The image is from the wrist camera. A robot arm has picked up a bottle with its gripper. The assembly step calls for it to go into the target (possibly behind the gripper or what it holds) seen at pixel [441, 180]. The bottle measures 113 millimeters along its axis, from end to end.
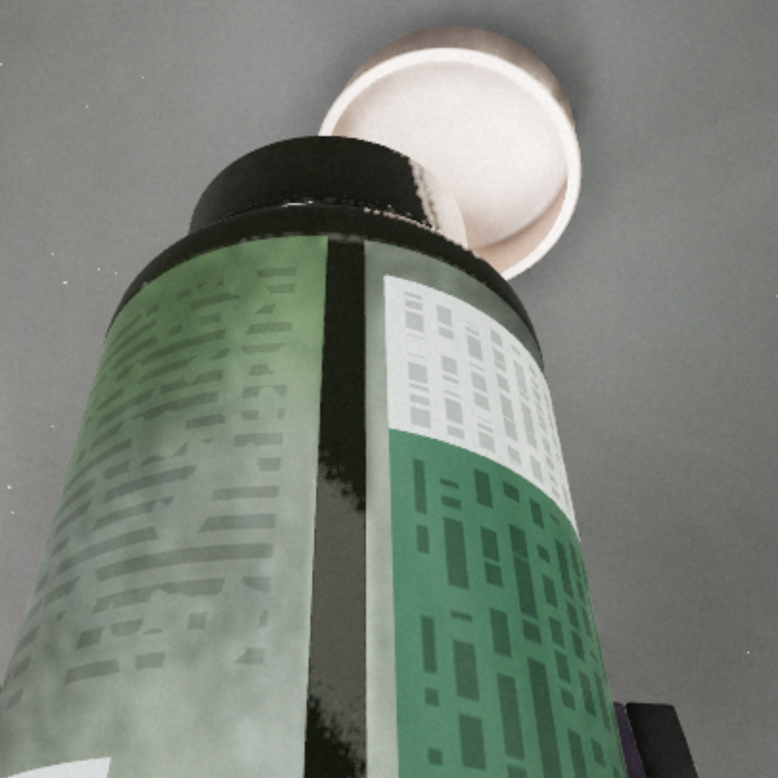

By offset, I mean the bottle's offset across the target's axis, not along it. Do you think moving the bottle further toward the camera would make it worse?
No
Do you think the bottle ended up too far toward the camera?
No
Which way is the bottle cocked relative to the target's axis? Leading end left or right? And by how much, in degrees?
Left, 11 degrees
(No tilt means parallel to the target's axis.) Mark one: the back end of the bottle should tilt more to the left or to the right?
left
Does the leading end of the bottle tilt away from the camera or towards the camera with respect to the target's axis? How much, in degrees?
Towards, 10 degrees
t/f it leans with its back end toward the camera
false
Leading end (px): [326, 250]
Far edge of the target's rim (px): [410, 278]
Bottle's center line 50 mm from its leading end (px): [314, 504]
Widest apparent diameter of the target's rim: 246 px
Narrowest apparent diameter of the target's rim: 219 px
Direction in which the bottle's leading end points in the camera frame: [0.06, -0.71, 0.70]
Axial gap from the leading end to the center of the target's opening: 33 mm
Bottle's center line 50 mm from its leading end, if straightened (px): [250, 446]
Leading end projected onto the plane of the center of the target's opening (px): [356, 172]
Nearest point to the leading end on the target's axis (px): [427, 261]
